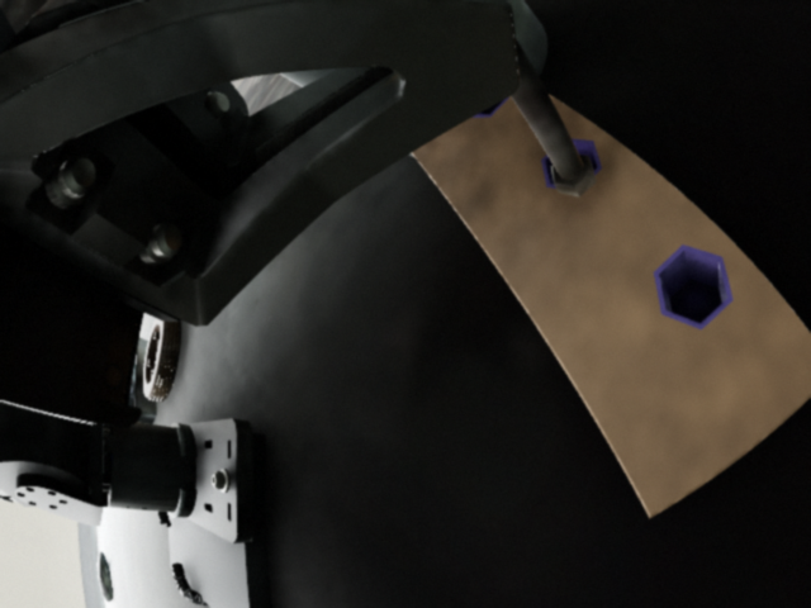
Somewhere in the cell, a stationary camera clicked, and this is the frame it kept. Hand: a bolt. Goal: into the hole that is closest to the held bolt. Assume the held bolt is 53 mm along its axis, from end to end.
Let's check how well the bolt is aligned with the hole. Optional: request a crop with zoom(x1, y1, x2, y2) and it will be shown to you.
zoom(400, 60, 680, 340)
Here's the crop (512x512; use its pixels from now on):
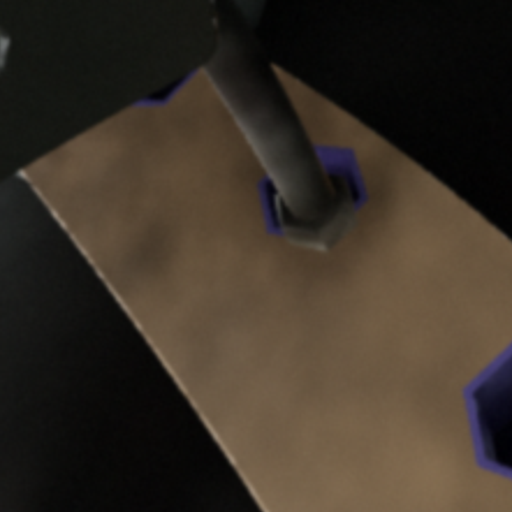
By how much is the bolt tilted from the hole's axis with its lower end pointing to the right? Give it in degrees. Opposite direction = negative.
-6
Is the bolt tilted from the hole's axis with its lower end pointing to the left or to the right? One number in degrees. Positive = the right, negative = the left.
-6
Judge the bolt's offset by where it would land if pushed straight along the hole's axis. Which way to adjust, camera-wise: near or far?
Far.
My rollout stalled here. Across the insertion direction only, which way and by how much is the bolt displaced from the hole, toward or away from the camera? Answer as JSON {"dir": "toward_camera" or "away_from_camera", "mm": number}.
{"dir": "toward_camera", "mm": 6.9}
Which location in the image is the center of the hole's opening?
(310, 190)
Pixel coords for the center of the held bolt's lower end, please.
(321, 220)
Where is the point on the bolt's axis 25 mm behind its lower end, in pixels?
(237, 65)
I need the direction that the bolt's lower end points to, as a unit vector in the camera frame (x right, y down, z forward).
[0.60, 0.29, 0.74]
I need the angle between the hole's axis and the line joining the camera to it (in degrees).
39°
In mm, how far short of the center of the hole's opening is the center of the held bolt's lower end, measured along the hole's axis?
3.2 mm
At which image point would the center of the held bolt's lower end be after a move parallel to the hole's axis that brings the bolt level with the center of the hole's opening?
(331, 233)
